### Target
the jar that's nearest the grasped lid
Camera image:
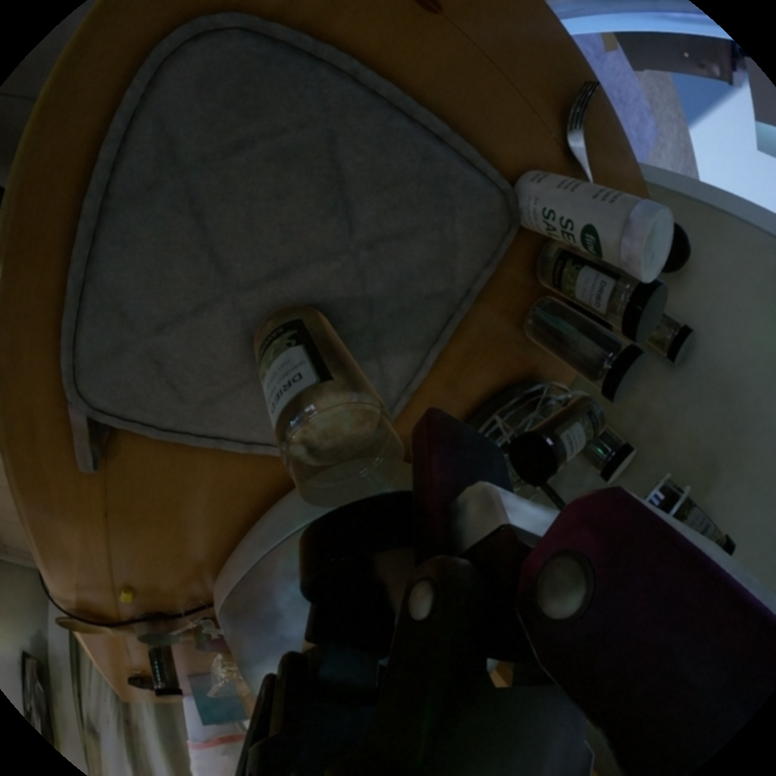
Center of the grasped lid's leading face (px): (393, 544)
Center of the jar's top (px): (352, 472)
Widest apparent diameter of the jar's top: 116 px
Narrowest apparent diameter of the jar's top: 68 px
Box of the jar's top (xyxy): [296, 428, 404, 508]
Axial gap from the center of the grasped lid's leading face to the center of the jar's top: 31.2 mm
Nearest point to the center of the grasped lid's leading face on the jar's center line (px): (398, 558)
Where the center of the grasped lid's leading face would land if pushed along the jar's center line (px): (345, 452)
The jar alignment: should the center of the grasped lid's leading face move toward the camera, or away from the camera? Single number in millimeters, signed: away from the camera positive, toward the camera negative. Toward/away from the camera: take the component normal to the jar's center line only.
10.3
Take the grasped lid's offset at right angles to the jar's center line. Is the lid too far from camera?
No
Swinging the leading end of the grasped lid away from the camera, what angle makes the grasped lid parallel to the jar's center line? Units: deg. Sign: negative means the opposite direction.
-5
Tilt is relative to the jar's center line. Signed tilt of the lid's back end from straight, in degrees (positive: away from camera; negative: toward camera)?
-5°
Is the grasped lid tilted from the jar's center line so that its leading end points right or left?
Right
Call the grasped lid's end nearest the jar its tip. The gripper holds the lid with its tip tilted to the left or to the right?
The tip is tilted to the right.
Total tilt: 17 degrees
